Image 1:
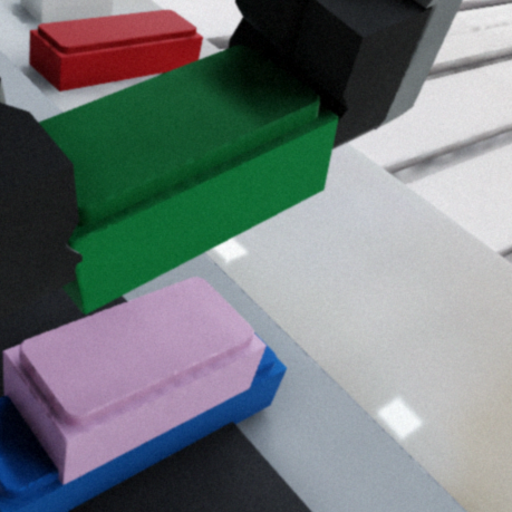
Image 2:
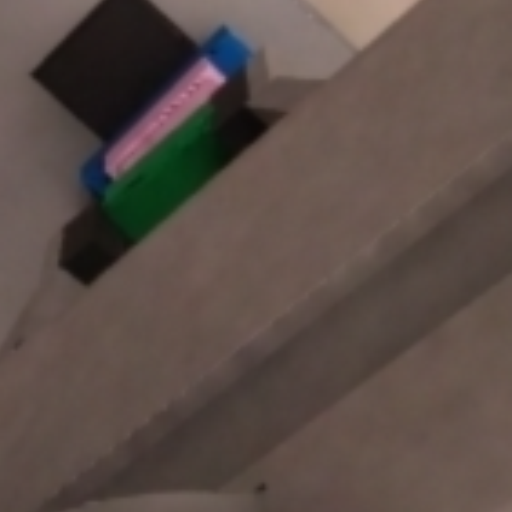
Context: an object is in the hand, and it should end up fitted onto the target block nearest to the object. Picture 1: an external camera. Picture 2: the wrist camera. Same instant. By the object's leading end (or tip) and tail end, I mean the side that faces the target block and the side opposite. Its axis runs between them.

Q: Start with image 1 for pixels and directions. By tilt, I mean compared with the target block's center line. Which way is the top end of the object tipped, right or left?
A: It's tipped left.
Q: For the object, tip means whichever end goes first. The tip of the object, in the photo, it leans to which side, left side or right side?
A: right
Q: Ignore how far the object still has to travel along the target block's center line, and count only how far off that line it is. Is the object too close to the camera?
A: No.
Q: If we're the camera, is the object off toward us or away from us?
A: away from us
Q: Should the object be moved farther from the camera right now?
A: No
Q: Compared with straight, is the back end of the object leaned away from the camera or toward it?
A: Toward the camera
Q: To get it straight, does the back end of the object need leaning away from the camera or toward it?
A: Away from the camera
